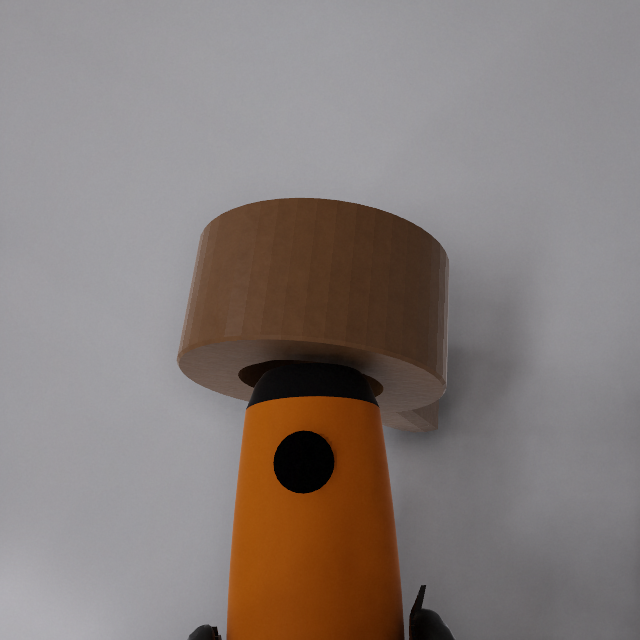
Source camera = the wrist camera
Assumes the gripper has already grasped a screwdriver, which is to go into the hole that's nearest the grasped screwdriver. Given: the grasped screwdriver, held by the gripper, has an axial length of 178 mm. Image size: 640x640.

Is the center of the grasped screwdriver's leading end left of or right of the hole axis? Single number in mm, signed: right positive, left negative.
0.2
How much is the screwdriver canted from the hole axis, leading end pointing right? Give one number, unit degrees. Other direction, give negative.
-6.6
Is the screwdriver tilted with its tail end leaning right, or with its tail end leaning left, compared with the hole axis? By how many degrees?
right, 6.6°
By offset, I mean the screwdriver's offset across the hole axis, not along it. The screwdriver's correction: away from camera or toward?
Away from the camera.
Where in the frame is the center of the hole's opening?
(310, 383)
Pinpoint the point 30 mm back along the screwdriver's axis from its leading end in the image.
(314, 565)
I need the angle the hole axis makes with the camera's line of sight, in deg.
75.2°
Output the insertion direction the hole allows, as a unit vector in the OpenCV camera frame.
[0.10, -0.93, 0.36]
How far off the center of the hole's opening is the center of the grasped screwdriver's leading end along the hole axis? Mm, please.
1.8 mm
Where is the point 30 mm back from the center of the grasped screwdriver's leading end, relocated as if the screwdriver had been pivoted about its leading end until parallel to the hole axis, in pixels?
(292, 564)
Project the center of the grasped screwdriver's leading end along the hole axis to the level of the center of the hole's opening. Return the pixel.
(313, 365)
